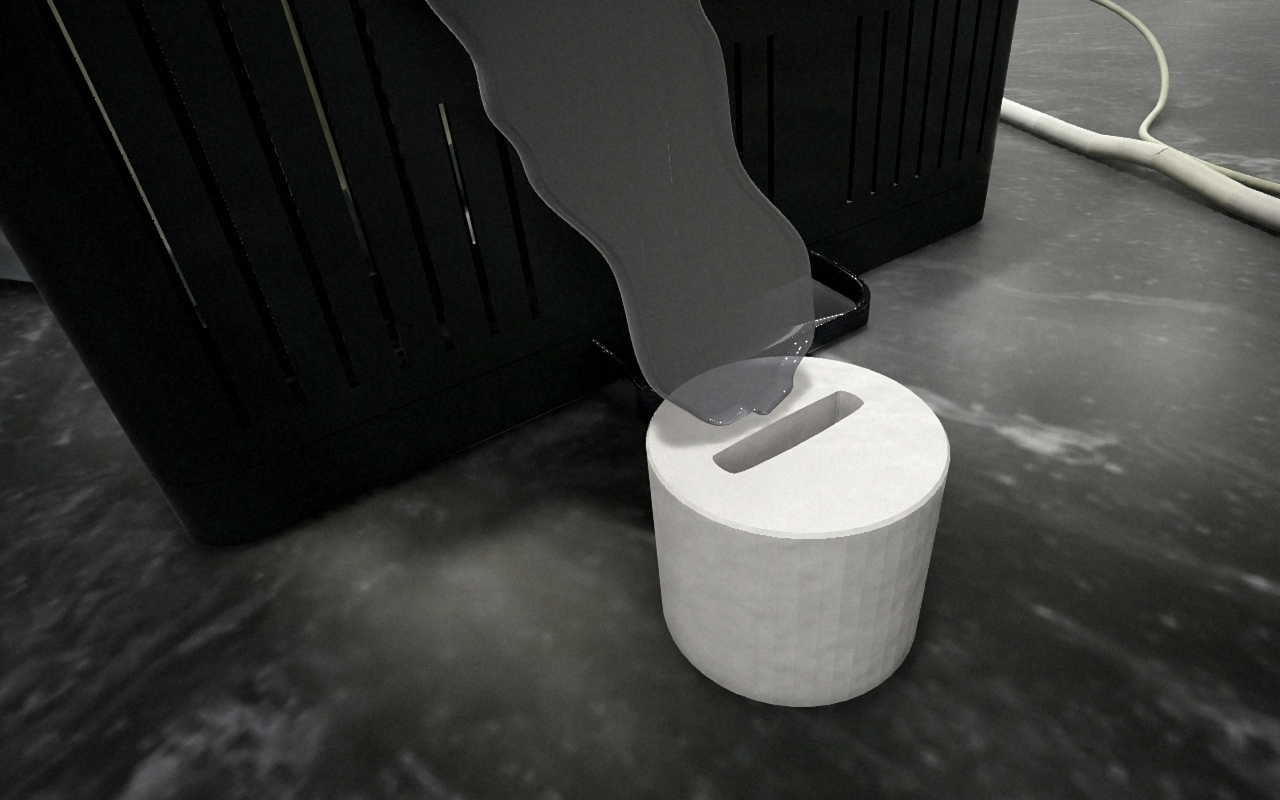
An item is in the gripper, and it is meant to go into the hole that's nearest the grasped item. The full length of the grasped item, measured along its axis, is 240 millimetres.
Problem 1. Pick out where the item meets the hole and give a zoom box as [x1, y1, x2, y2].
[470, 0, 1120, 650]
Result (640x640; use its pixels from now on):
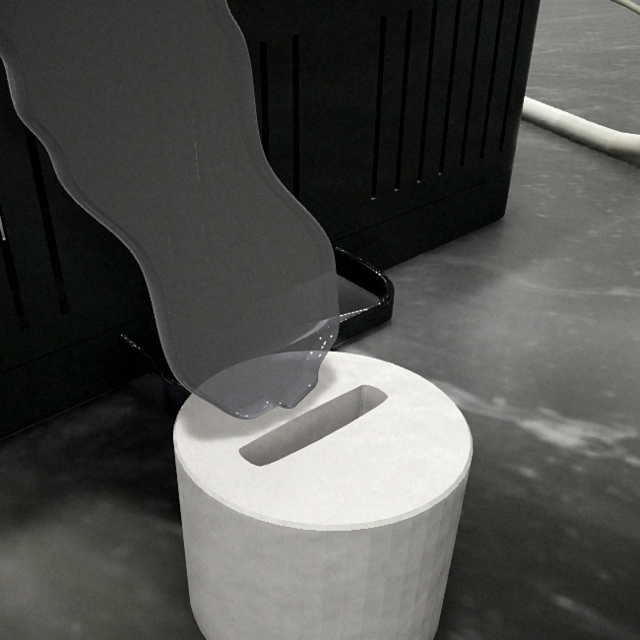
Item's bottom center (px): (300, 396)
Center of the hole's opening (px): (317, 423)
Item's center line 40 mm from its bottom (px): (187, 166)
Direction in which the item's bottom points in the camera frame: [0.43, 0.64, 0.64]
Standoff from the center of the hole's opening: 0.21 cm
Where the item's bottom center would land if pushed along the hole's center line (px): (300, 408)
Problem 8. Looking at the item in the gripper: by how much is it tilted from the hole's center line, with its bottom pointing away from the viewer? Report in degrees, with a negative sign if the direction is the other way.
14
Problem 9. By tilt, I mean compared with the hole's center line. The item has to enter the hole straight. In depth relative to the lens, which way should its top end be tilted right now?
Away from the lens
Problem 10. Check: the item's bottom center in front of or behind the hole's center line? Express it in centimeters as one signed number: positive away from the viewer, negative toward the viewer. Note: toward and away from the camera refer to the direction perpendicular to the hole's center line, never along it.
0.36
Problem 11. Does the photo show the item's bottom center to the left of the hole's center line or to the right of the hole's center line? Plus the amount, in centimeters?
Left, 0.25 cm
